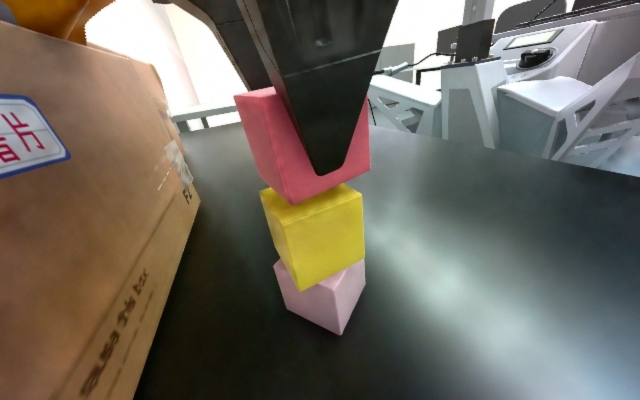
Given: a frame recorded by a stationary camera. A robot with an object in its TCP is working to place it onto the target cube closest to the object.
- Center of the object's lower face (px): (311, 174)
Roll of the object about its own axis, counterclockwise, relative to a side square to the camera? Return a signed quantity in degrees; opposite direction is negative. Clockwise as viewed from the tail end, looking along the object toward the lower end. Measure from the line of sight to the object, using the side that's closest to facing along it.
25.4
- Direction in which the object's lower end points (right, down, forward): [0.15, 0.84, 0.53]
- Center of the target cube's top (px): (306, 191)
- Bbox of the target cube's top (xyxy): [257, 169, 363, 225]
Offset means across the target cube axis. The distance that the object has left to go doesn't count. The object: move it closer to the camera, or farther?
Closer
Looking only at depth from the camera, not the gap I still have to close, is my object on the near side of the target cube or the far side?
It's on the far side.
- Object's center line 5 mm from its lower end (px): (309, 164)
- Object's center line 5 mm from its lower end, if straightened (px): (309, 163)
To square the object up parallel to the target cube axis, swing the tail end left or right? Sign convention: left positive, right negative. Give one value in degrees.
-1.3
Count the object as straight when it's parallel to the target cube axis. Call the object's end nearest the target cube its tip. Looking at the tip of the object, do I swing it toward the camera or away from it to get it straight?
Toward
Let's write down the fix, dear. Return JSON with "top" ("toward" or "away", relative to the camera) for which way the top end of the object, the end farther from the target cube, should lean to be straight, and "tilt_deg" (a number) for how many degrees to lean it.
{"top": "away", "tilt_deg": 3.0}
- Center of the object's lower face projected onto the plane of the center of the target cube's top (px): (313, 187)
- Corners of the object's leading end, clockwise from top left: (258, 176), (324, 152), (371, 172), (291, 208)
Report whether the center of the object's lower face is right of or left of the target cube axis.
Right
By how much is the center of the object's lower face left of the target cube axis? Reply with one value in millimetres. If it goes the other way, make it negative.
-4
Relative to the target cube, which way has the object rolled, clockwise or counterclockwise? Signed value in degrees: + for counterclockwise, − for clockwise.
3.9
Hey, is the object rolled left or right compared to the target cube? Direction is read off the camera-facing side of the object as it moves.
Right
